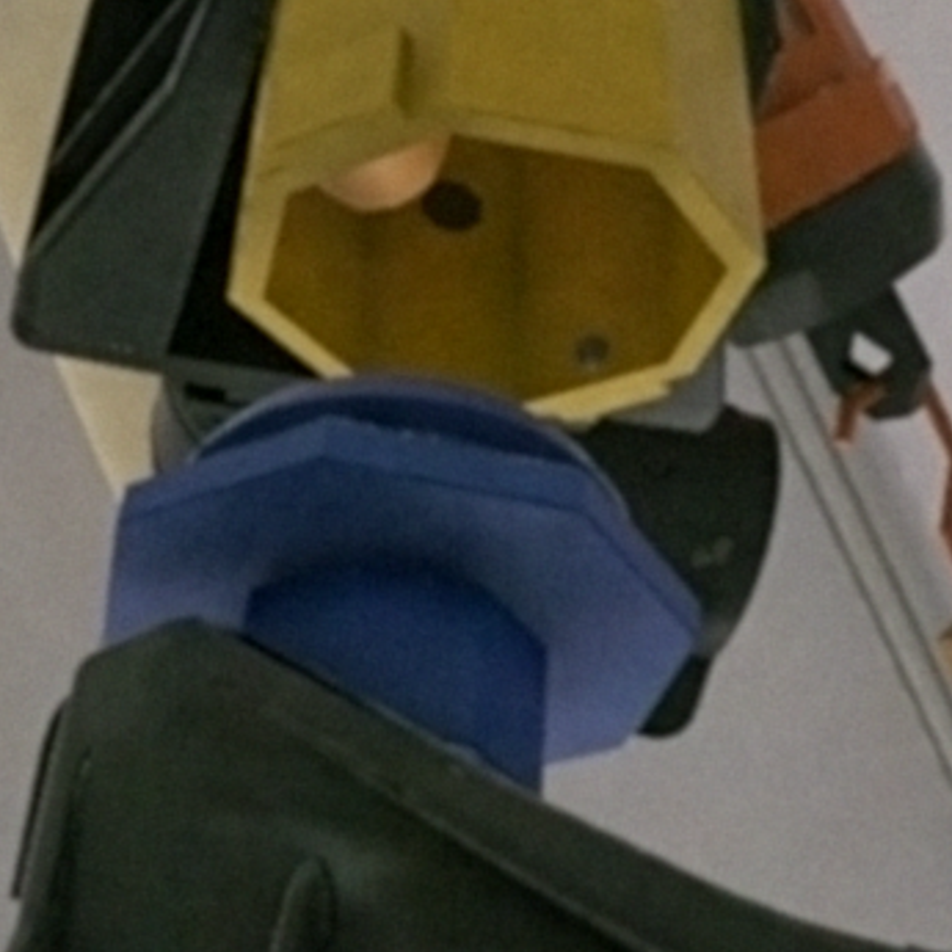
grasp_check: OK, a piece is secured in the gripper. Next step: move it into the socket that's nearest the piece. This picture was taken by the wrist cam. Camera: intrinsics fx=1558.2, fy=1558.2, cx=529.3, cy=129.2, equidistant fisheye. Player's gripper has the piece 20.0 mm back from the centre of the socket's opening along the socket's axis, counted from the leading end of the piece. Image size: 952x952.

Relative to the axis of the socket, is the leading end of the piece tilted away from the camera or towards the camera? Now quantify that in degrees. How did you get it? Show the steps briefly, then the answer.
If it were straight, the piece would be seen about 63° from end-on
It's seen about 53° from end-on
Its back end leans 63 - 53 = 10° towards the camera, so its leading end points away from the camera
Answer: away, 10°
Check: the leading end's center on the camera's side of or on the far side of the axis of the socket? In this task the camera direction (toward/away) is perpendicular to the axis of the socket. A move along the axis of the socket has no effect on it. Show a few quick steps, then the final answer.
Leading end at (405, 505), socket at (491, 285)
Gap along the axis ≈ 20.0 mm
Pushed straight in, it lands at (416, 314)
Its miss has a component of 32.5 px away from the camera
Scale that way ≈ 6.08 px/mm
Offset = 32.5 / 6.08 = 5.3 mm
Answer: far side
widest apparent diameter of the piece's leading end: 414 px
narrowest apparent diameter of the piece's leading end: 249 px
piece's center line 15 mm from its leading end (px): (388, 650)
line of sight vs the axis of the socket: 55°
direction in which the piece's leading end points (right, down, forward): [0.04, -0.63, 0.78]
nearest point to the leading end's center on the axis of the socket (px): (486, 480)
